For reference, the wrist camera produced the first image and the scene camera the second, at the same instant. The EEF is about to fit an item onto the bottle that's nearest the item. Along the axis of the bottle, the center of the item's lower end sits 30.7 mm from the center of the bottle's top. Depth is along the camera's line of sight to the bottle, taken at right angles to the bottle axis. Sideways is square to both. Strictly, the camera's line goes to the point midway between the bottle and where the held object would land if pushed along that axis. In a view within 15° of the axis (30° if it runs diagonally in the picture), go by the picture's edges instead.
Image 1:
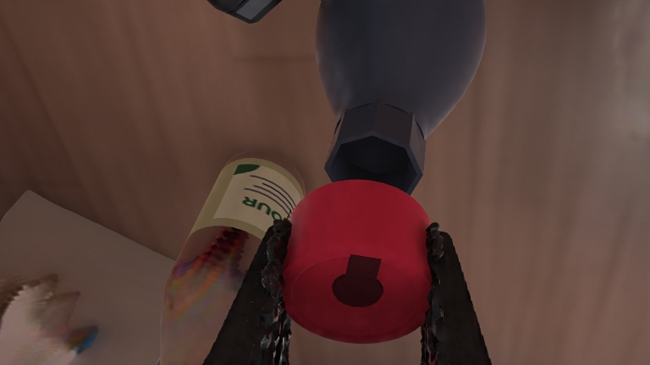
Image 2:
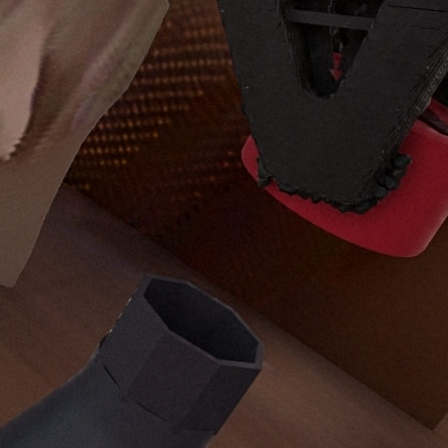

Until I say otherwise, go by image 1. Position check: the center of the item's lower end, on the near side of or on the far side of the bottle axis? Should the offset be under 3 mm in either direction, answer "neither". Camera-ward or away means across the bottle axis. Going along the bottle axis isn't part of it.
Near side
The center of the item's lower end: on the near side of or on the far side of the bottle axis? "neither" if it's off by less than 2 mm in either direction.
Near side
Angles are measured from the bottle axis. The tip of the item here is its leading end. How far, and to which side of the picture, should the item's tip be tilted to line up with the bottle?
5° to the right
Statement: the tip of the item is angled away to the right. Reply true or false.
false
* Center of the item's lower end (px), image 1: (360, 232)
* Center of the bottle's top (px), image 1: (372, 171)
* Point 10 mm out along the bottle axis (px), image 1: (368, 195)
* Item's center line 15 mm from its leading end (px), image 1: (356, 285)
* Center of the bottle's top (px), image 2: (201, 319)
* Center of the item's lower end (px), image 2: (330, 198)
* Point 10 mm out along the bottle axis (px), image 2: (231, 273)
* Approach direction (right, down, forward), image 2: [-0.45, 0.82, 0.35]
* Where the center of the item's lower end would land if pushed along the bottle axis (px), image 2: (231, 346)
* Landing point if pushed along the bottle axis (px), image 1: (376, 150)
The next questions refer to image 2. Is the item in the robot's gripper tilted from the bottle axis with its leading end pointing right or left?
Right
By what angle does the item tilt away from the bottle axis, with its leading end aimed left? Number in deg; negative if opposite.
-2
